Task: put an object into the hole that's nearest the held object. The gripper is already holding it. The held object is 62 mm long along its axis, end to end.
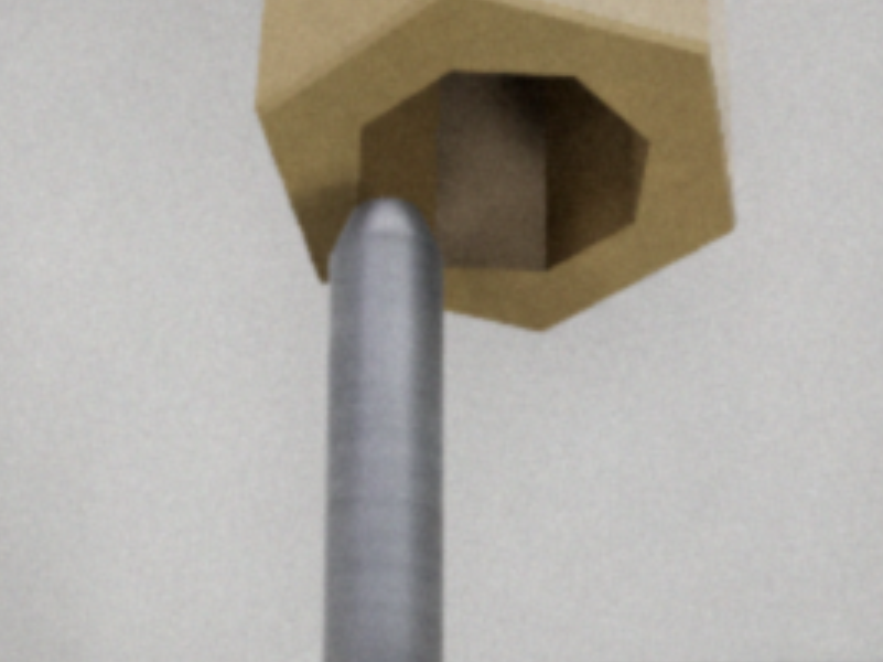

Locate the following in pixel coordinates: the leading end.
(387, 212)
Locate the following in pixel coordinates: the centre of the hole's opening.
(500, 176)
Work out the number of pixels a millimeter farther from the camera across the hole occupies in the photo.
13.0
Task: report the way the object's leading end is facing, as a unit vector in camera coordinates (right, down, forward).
[0.02, -0.94, 0.35]
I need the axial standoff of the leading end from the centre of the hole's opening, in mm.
2.7
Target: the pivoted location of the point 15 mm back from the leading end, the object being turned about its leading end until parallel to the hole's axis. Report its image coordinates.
(376, 441)
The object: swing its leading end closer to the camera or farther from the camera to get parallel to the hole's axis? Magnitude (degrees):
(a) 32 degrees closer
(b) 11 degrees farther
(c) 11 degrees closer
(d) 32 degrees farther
b
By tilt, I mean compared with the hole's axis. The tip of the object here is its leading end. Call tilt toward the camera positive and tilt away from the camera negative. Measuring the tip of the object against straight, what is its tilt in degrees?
+11°
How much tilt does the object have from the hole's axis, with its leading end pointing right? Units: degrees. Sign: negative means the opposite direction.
-1
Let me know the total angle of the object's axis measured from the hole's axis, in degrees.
11
